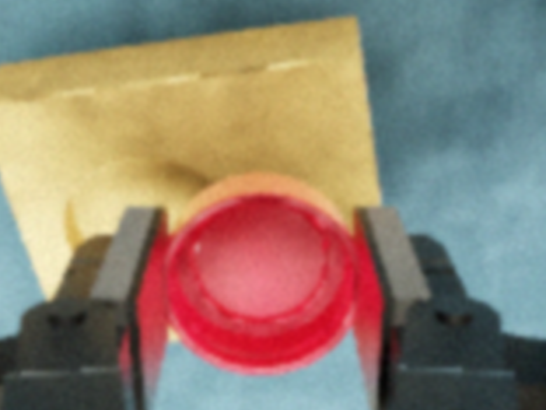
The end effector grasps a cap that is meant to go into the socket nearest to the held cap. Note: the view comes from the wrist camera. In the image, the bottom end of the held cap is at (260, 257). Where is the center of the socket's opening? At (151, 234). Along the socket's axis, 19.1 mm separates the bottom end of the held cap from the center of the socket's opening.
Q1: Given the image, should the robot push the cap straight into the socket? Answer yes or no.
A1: No. Tilt the cap's tail end 14° away from the viewer, pivoting on its leading end. Shift the cap 20.4 mm to the left and 14.3 mm away from the viewer. Then guide it straight in.

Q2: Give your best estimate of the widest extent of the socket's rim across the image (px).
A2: 181 px

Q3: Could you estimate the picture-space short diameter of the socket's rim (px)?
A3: 141 px

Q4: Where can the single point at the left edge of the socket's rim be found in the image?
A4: (63, 217)

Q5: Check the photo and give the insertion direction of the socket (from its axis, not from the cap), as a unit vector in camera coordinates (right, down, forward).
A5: [0.04, -0.49, 0.87]

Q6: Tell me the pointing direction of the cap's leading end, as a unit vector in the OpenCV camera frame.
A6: [-0.04, -0.27, 0.96]

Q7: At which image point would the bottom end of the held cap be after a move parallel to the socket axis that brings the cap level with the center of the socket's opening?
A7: (266, 194)

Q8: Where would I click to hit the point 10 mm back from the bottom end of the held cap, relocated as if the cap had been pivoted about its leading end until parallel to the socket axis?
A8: (256, 295)

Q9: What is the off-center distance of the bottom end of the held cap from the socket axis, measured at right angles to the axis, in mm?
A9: 24.9 mm
